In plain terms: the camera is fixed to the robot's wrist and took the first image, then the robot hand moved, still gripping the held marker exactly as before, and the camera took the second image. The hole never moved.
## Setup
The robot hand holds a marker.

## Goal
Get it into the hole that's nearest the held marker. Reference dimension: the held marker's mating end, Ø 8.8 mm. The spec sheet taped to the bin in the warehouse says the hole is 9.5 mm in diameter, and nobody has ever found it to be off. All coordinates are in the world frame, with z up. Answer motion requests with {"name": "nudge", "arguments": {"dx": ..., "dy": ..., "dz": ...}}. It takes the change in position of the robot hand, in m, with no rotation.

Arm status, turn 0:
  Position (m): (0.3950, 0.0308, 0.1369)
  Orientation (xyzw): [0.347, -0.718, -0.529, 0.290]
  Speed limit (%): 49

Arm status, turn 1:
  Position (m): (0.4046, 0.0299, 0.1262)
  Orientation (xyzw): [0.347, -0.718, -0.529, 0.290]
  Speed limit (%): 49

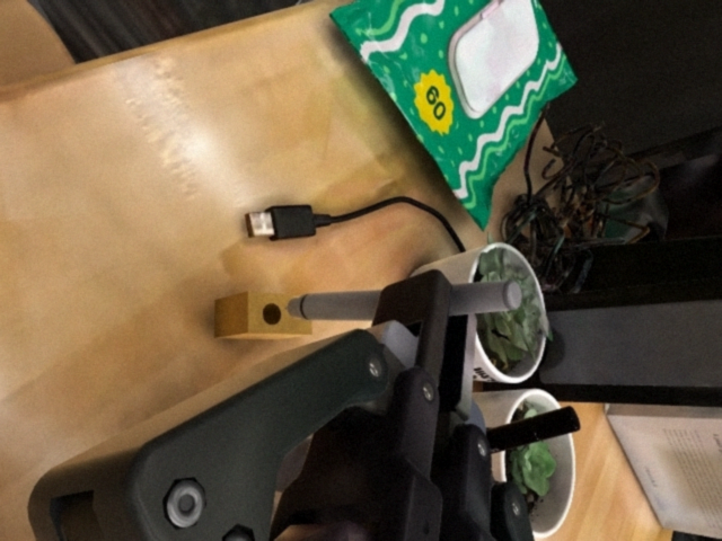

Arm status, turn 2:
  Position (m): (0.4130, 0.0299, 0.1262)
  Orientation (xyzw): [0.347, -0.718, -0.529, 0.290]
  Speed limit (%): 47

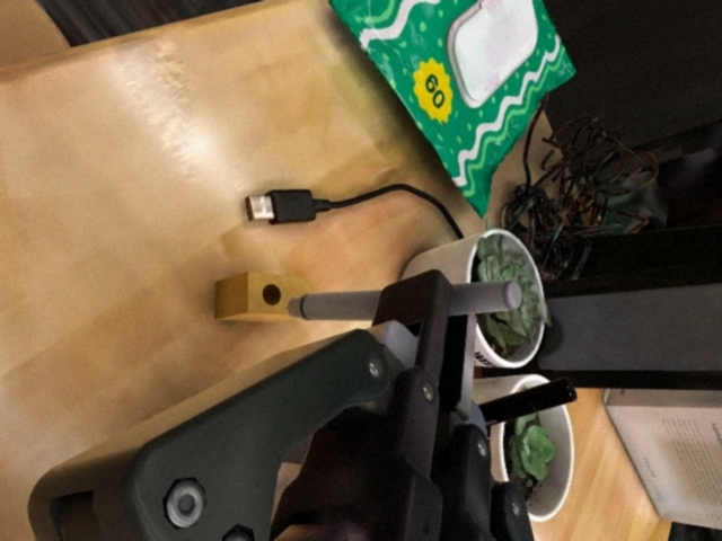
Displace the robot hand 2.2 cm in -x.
{"name": "nudge", "arguments": {"dx": -0.0220, "dy": 0.0000, "dz": 0.0000}}
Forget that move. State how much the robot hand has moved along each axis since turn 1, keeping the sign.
(0.0084, 0.0000, 0.0000)
